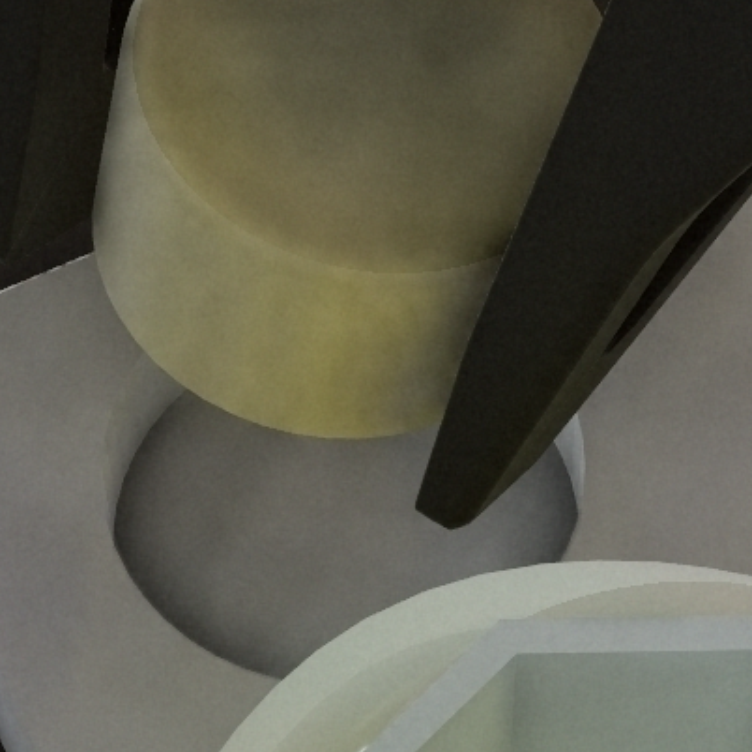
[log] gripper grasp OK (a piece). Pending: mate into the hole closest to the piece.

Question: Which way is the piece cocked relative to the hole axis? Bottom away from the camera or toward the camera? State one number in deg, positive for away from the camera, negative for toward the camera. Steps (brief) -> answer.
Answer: Bottom at (331, 232)
20 mm back along its center line: (374, 69)
If it were straight, that would be at (324, 81)
The difference has a component of 12.0 px away from the camera
At about 12.79 px/mm, that's 12.0 / 12.79 = 0.9 mm
Its top leans asin(0.9 / 20) = 3° that way, so its bottom points toward the camera
Answer: -3
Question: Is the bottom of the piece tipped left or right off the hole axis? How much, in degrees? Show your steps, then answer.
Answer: Bottom at (331, 232)
20 mm back along its center line: (374, 69)
If it were straight, that would be at (324, 81)
The difference has a component of 50.8 px right
At about 15.11 px/mm, that's 50.8 / 15.11 = 3.4 mm
Its top leans asin(3.4 / 20) = 10° that way, so its bottom points left
Answer: Left, 10 degrees
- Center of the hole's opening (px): (342, 464)
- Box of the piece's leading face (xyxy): [92, 39, 565, 438]
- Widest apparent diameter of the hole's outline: 484 px
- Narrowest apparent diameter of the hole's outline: 427 px
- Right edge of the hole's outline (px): (584, 453)
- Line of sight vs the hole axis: 26 degrees
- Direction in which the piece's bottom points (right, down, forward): [-0.13, 0.51, 0.85]
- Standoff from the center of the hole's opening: 36.4 mm
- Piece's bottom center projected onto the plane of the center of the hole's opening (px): (342, 461)
